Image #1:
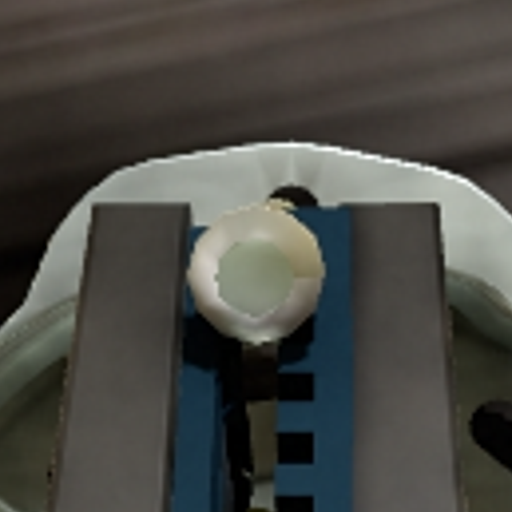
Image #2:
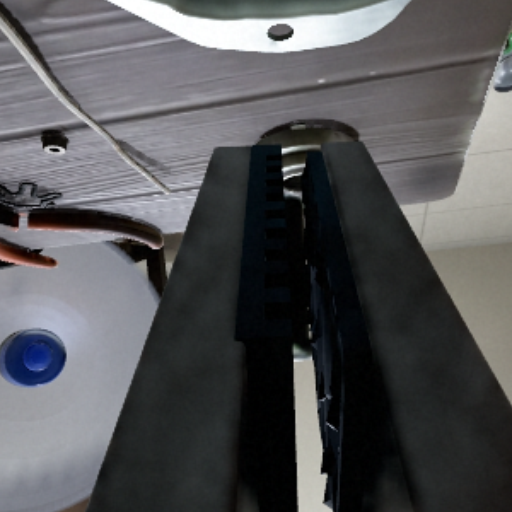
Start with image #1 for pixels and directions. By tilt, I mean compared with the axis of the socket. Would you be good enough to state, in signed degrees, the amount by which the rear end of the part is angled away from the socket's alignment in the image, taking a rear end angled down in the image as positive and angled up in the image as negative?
+3°
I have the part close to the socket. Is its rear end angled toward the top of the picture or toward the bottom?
Bottom
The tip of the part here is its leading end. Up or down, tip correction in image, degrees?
Down 3°
